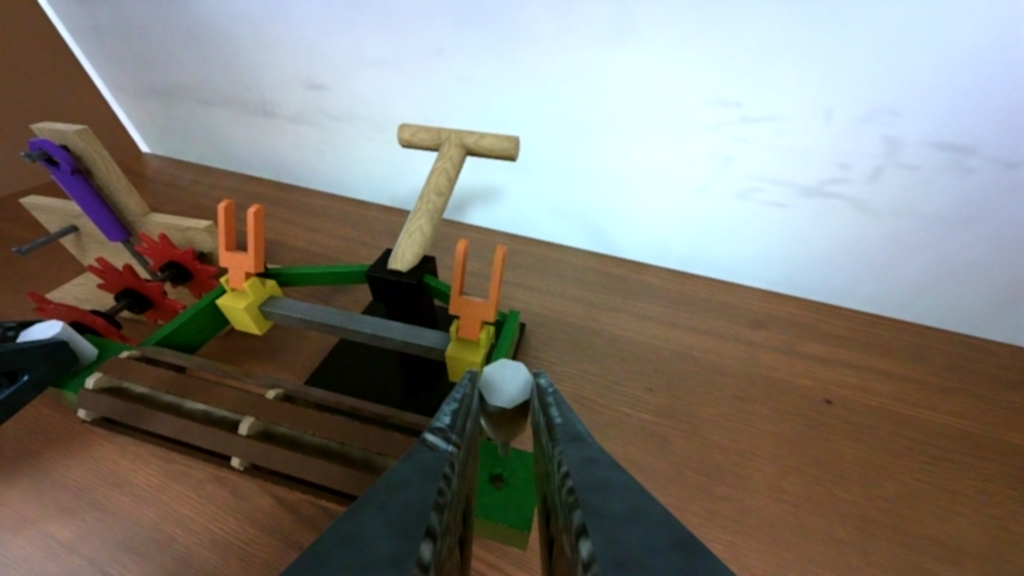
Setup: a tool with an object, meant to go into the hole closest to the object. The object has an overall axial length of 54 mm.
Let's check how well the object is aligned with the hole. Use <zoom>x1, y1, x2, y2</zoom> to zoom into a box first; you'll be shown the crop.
<zoom>450, 390, 560, 500</zoom>
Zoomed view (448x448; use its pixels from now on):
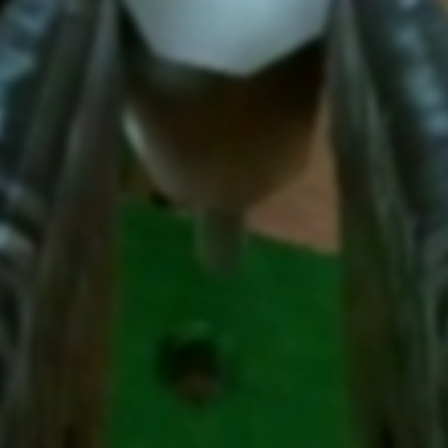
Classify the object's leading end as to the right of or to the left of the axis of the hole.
Right
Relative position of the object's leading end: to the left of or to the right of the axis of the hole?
Right
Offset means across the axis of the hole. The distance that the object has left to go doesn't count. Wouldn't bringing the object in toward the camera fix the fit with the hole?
Yes
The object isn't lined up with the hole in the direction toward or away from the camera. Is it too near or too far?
Too far
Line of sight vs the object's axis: 19°
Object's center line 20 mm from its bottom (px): x=223, y=180
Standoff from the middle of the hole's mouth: 13 mm
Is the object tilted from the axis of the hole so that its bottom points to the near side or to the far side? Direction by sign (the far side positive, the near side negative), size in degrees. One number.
3
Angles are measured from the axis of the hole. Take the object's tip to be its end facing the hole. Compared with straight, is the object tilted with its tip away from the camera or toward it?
It's tilted with its tip away from the camera.
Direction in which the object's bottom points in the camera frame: [-0.02, 0.71, 0.70]
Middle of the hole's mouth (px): x=196, y=366
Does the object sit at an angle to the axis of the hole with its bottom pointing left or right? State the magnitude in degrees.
0°
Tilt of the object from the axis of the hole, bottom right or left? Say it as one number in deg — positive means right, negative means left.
0
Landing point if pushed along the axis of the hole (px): x=219, y=324
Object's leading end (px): x=221, y=268
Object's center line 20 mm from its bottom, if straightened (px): x=224, y=166
